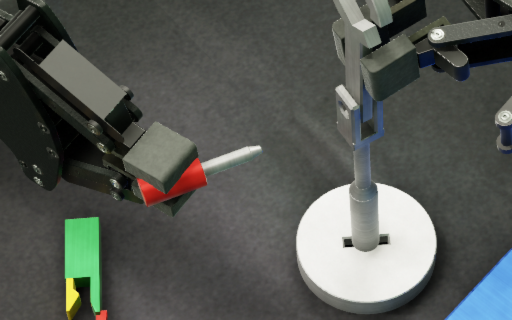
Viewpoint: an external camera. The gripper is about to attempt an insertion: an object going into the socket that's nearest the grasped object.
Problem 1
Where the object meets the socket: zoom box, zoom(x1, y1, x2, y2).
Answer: zoom(140, 10, 410, 280)
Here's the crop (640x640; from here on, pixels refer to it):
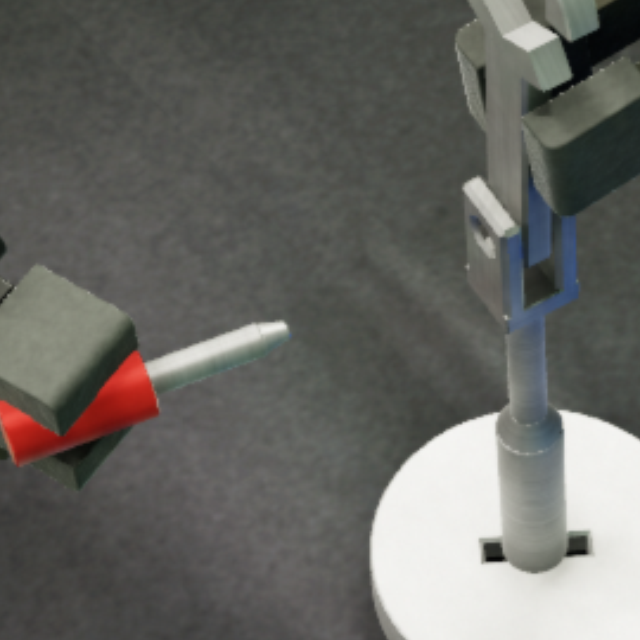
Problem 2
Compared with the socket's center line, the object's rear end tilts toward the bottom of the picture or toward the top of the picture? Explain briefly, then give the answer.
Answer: Leading end at [287, 329]
30 mm back along its center line: [93, 400]
If it were straight, that would be at [105, 422]
The difference has a component of 25.3 px toward the top of the picture
At about 6.96 px/mm, that's 25.3 / 6.96 = 3.6 mm
Its rear end leans asin(3.6 / 30) = 7° that way, so its leading end points toward the bottom of the picture
Answer: Up
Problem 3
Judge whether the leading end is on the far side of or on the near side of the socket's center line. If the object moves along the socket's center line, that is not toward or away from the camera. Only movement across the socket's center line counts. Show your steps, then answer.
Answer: Leading end at [287, 329], socket at [483, 236]
Gap along the axis ≈ 34.5 mm
Pushed straight in, it lands at [492, 224]
Its miss has a component of 13.7 px to the near side
Scale that way ≈ 1.84 px/mm
Offset = 13.7 / 1.84 = 7.4 mm
Answer: Near side
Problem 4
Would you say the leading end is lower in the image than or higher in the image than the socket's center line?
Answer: Higher
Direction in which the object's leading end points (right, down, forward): [0.93, -0.34, 0.12]
